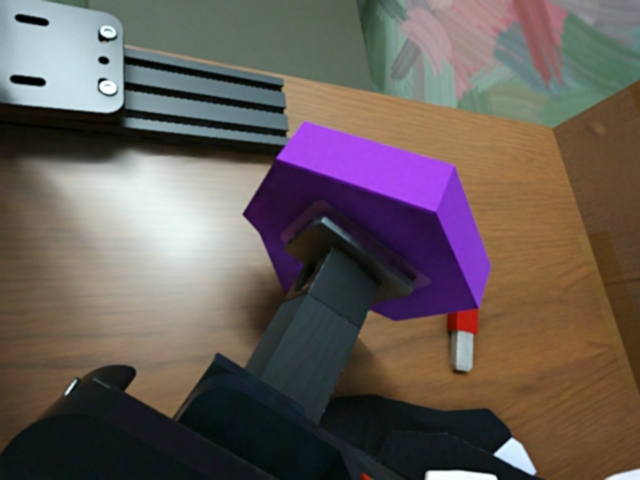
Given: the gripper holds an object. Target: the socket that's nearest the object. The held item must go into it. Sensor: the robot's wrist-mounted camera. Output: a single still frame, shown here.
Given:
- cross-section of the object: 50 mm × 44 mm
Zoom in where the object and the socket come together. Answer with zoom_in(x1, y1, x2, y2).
zoom_in(120, 120, 450, 450)
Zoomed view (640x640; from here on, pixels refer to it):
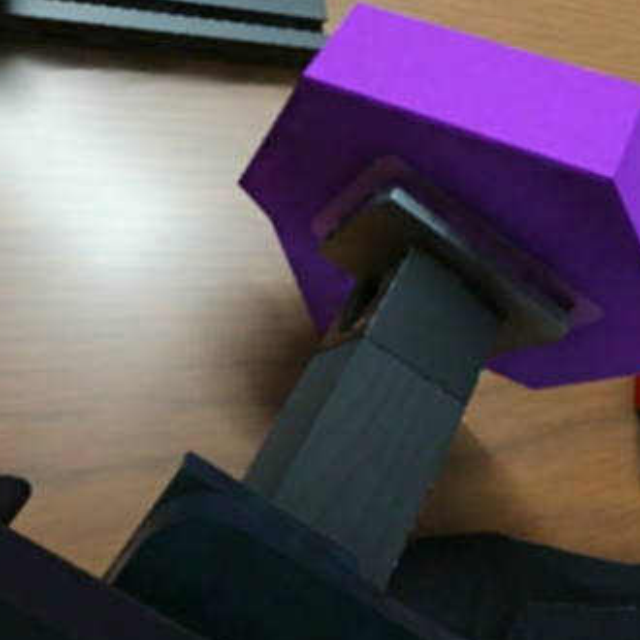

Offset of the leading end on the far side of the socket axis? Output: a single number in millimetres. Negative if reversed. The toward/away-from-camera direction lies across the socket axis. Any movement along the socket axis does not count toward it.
-5.0

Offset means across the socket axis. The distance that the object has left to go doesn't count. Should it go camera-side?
No.

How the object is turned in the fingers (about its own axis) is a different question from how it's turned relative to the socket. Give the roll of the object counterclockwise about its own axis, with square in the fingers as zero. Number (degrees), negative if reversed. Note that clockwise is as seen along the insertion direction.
-1

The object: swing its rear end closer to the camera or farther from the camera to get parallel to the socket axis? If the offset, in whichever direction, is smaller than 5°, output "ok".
ok

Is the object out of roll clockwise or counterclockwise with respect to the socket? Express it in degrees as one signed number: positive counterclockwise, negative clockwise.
-1
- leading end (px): [440, 272]
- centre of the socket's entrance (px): [442, 267]
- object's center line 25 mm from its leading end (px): [393, 364]
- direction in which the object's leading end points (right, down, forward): [0.45, -0.77, 0.46]
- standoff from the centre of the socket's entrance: 3.9 mm
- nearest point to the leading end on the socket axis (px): [436, 280]
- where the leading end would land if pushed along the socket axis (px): [447, 259]
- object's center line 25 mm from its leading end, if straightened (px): [393, 364]
